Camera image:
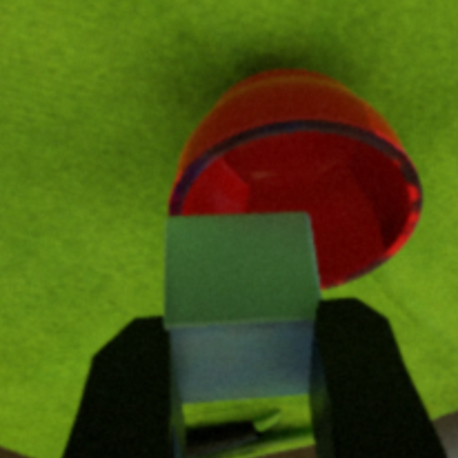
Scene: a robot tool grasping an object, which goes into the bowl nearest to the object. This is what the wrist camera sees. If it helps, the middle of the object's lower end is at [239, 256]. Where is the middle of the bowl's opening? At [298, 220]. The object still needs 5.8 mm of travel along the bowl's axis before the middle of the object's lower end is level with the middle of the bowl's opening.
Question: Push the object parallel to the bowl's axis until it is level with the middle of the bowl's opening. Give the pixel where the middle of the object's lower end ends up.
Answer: [238, 232]
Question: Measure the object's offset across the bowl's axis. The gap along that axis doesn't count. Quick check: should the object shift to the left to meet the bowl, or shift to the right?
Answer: It should shift to the right.
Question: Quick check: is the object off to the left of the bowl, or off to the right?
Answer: It's off to the left.
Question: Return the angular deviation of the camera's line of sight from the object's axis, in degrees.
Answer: 49
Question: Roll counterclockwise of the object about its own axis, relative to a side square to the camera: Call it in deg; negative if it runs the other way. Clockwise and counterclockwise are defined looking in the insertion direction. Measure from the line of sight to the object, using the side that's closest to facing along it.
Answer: -1
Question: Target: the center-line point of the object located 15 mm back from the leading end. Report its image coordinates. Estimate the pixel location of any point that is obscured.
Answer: [244, 322]
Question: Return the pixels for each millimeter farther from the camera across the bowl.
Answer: 3.6
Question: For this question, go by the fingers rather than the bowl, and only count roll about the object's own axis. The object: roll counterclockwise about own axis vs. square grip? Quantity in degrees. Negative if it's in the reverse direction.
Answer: -1
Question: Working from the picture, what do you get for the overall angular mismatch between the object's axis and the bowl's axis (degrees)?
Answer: 2
